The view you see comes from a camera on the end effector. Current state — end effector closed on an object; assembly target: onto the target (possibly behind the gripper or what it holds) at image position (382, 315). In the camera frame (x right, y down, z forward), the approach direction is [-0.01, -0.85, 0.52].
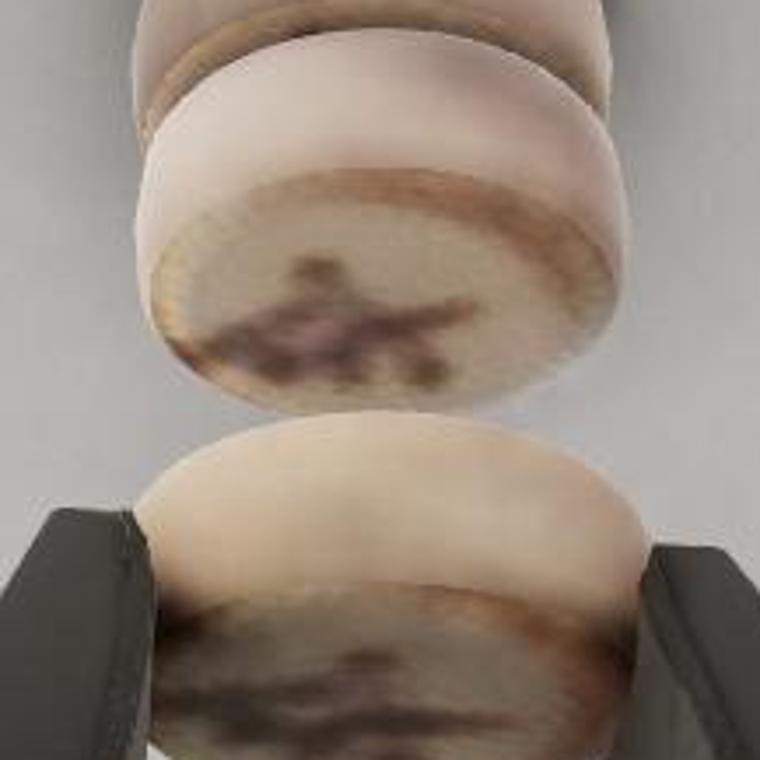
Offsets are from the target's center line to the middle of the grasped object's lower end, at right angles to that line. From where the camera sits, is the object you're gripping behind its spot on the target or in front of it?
In front
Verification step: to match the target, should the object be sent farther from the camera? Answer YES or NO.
YES
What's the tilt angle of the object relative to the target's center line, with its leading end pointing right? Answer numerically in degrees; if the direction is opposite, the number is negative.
1
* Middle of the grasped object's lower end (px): [387, 533]
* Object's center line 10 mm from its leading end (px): [384, 716]
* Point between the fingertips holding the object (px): [379, 624]
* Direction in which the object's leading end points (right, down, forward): [0.01, -0.85, 0.52]
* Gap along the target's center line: 15.5 mm
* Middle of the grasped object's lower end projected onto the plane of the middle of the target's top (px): [385, 275]
